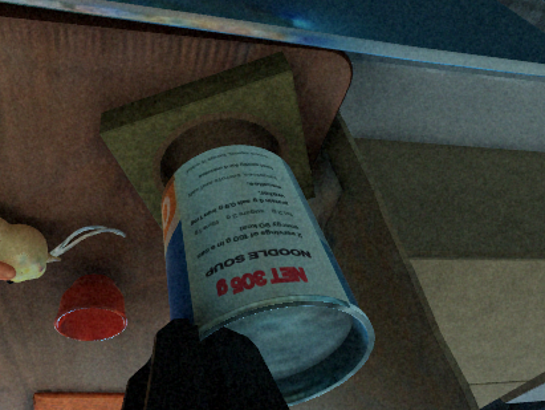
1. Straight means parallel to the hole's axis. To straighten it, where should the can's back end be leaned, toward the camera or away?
It should be leaned away from the camera.
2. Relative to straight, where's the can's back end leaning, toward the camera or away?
It's leaning toward the camera.
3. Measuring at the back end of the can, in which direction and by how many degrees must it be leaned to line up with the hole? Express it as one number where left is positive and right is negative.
+2°
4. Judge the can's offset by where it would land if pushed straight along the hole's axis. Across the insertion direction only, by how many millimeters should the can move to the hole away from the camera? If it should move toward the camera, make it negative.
+5.7 mm
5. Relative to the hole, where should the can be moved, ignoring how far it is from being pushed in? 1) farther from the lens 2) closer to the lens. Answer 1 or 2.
1
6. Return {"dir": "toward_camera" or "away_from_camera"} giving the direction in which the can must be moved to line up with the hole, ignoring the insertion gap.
{"dir": "away_from_camera"}
